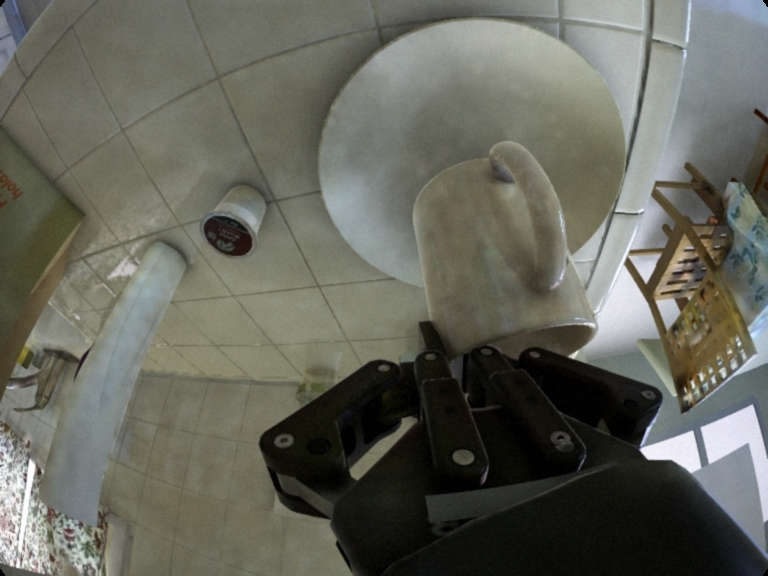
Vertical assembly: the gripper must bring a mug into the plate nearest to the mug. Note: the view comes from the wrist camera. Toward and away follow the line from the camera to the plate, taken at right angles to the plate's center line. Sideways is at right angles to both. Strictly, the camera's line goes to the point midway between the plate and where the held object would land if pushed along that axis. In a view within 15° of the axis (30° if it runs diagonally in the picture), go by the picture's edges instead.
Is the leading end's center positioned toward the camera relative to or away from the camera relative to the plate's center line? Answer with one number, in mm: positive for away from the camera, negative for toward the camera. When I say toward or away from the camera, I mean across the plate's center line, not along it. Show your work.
Leading end at (475, 206), plate at (482, 187)
Gap along the axis ≈ 14.4 mm
Pushed straight in, it lands at (472, 194)
Its miss has a component of 3.9 px away from the camera
Scale that way ≈ 1.24 px/mm
Offset = 3.9 / 1.24 = 3.1 mm
Final answer: 3.1
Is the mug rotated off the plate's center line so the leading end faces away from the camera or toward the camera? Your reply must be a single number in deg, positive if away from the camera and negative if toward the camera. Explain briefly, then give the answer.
If it were straight, the mug would be seen about 37° from end-on
It's seen about 49° from end-on
Its back end leans 49 - 37 = 12° away from the camera, so its leading end points toward the camera
Final answer: -12
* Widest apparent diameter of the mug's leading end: 124 px
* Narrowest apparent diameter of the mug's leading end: 84 px
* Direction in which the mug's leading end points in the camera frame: [-0.08, -0.86, 0.50]
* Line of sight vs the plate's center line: 34°
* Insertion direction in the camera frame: [0.05, -0.77, 0.64]
